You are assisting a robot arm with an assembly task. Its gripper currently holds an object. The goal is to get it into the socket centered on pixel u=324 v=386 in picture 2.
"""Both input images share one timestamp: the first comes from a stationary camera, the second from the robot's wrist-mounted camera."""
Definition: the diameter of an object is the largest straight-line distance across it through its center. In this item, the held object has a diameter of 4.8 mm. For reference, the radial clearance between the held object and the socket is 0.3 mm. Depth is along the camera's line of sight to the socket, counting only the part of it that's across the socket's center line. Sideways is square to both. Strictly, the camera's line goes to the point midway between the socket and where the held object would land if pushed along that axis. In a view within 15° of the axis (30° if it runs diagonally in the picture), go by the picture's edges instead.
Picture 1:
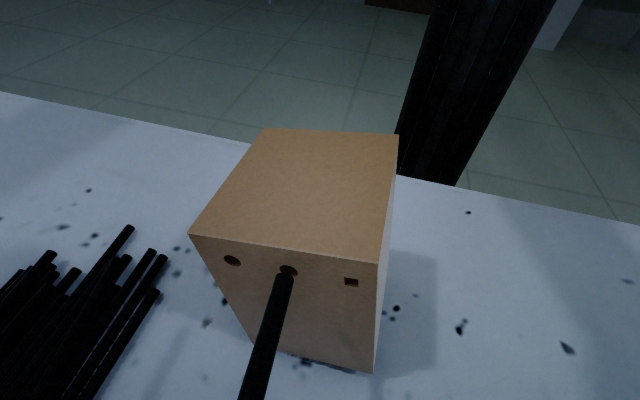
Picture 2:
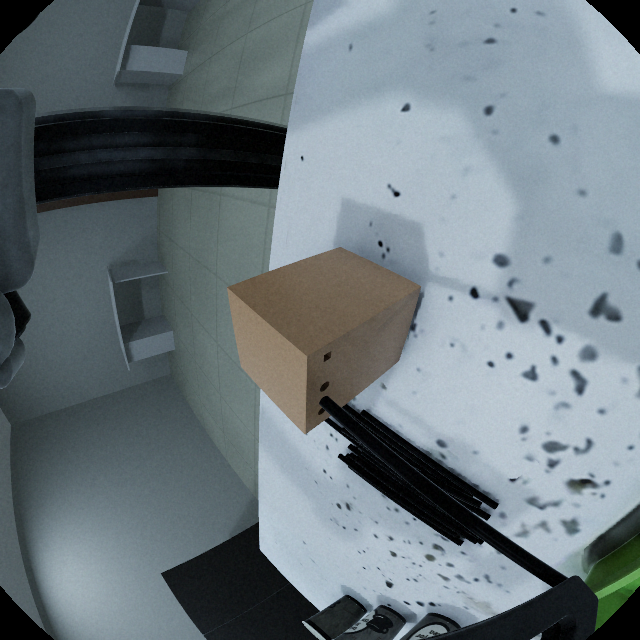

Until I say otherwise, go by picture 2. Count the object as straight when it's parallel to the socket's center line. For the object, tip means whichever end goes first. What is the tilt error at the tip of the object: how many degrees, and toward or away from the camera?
9° away from the camera
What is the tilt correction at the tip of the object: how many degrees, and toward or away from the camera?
9° toward the camera
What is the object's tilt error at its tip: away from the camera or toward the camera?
The tip is off by 9° away from the camera.
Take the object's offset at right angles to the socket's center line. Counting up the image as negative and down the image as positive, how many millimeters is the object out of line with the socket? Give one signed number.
+4.5 mm
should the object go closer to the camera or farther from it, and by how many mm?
farther from the camera, 5.2 mm
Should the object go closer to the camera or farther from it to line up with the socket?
Farther
